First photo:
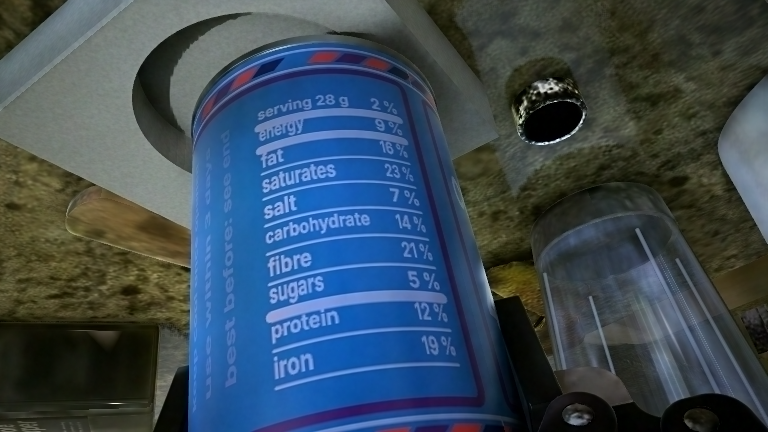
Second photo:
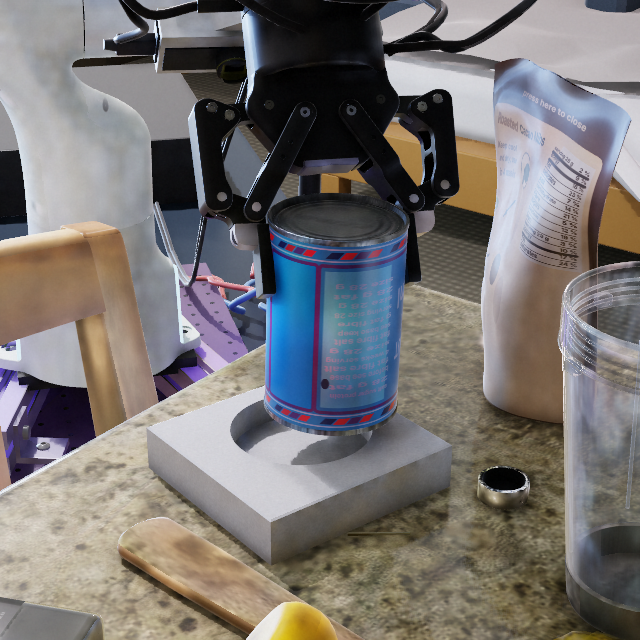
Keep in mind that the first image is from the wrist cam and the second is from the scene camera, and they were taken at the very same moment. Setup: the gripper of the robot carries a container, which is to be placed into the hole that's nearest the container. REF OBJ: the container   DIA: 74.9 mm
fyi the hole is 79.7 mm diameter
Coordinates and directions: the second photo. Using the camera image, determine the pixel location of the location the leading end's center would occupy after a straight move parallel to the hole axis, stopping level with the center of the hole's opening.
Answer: (330, 423)
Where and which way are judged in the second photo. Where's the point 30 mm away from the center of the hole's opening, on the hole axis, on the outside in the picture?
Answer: (301, 380)
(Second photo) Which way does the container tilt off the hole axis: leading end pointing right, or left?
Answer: left
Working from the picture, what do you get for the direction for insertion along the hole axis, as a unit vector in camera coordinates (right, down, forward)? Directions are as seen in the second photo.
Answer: [0.00, 0.90, 0.43]
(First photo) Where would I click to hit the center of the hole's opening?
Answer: (264, 114)
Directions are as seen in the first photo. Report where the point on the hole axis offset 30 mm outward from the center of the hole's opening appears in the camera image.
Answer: (267, 189)
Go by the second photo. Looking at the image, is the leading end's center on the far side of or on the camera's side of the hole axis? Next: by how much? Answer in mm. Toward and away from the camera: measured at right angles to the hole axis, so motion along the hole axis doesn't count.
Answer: 5 mm to the far side
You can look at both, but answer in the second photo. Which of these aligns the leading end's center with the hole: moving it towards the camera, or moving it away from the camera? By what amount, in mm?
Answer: 5 mm towards
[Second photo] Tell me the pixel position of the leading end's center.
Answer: (330, 403)
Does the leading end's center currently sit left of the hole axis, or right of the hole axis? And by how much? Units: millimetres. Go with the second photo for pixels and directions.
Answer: 16 mm right
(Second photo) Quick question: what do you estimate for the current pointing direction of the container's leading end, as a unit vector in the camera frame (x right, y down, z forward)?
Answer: [-0.03, 0.91, 0.41]
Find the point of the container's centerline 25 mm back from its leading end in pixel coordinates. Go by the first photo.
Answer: (327, 197)
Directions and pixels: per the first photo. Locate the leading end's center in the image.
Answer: (318, 132)
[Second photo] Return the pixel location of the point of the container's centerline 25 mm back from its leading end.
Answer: (332, 363)
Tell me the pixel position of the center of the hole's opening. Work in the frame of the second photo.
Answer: (301, 427)
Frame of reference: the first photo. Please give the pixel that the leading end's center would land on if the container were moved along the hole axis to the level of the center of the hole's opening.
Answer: (315, 102)
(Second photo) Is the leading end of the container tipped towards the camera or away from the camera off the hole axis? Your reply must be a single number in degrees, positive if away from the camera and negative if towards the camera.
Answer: -1
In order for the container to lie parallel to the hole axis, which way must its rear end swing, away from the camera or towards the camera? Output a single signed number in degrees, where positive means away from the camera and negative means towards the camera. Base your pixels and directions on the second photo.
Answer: -1
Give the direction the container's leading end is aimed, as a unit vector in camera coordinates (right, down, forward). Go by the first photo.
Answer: [-0.16, -0.81, 0.56]
